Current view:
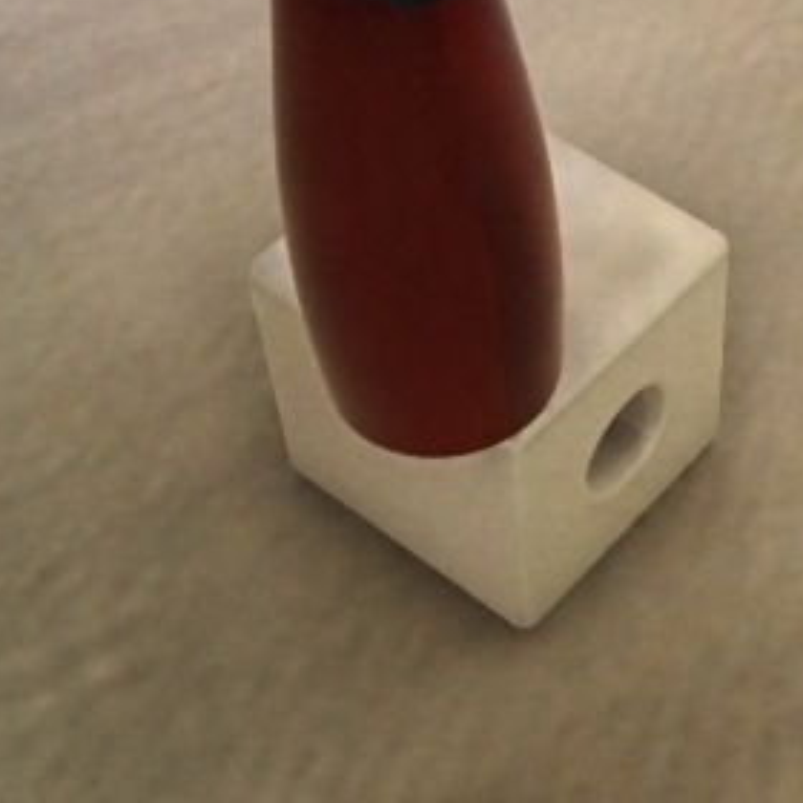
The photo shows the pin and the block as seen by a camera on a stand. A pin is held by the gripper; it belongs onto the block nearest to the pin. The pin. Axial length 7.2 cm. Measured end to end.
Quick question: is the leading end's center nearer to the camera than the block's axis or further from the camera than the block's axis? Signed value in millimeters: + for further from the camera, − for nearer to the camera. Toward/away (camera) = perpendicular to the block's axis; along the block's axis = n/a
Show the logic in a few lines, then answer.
Leading end at (446, 370), block at (491, 246)
Gap along the axis ≈ 2.2 mm
Pushed straight on, it lands at (447, 388)
Its miss has a component of 138.2 px nearer to the camera
Scale that way ≈ 9.49 px/mm
Offset = 138.2 / 9.49 = 14.6 mm
So: -14.6

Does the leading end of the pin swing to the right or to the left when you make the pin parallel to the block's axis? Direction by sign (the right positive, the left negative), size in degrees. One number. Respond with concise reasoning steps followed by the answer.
Leading end at (446, 370)
30 mm back along its center line: (399, 72)
If it were straight, that would be at (422, 80)
The difference has a component of 23.4 px to the left
At about 15.7 px/mm, that's 23.4 / 15.7 = 1.5 mm
Its tail end leans asin(1.5 / 30) = 3° that way, so its leading end points to the right
So: -3
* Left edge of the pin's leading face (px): (327, 383)
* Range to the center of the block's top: 15.6 cm
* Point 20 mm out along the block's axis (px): (483, 66)
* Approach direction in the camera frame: [-0.07, 0.66, 0.75]
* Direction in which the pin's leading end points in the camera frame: [-0.02, 0.68, 0.73]
